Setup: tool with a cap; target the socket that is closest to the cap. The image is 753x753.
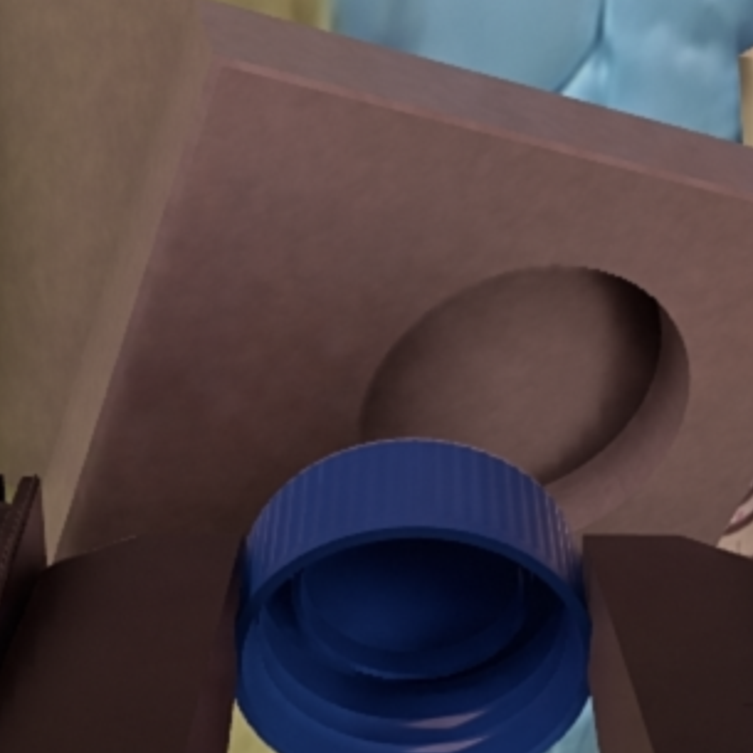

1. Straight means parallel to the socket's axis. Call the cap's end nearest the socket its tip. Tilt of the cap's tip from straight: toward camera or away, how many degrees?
Away, 5°
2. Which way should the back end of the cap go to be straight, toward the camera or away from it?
Away from the camera, by 5°.
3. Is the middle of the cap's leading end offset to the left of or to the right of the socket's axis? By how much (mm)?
Left, 15.7 mm
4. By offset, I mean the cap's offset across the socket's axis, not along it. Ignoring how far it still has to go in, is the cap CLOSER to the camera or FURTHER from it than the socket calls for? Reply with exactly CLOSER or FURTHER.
FURTHER
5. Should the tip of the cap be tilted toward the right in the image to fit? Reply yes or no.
no
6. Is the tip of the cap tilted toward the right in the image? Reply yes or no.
yes
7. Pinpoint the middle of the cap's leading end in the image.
(411, 564)
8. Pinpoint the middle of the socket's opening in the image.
(526, 415)
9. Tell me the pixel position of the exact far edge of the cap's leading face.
(461, 677)
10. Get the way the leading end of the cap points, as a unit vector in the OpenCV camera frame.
[-0.04, -0.61, 0.79]
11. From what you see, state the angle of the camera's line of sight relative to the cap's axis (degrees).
40°
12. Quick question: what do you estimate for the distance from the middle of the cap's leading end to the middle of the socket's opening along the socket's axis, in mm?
11.8 mm
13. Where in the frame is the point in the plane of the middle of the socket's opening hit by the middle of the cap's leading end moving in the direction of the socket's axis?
(383, 488)
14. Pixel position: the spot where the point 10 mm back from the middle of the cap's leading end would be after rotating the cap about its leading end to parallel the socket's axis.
(437, 636)
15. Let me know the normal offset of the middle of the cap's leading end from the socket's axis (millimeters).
15.7 mm
